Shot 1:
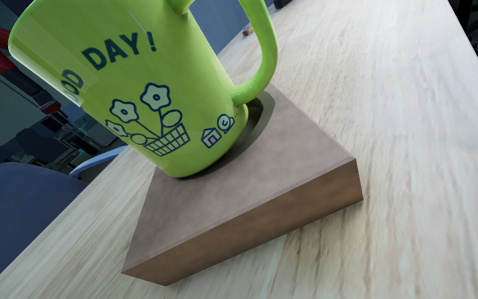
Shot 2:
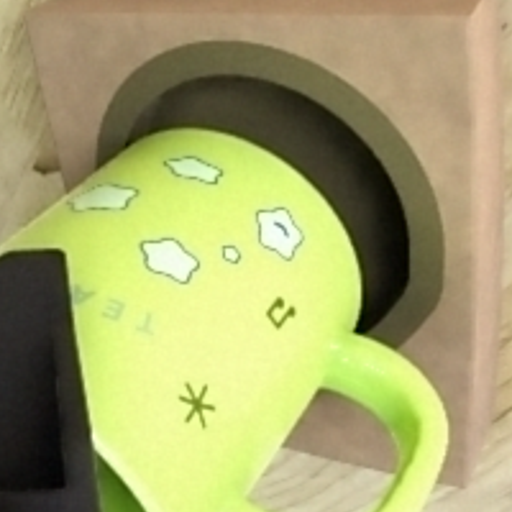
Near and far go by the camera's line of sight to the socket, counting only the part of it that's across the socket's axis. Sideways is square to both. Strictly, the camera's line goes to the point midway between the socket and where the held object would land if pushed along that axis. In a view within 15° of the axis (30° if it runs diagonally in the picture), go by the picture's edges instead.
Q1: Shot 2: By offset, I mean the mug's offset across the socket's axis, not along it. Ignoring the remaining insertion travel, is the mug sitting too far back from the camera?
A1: Yes.
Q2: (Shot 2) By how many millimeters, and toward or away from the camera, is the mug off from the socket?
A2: 14 mm away from the camera.
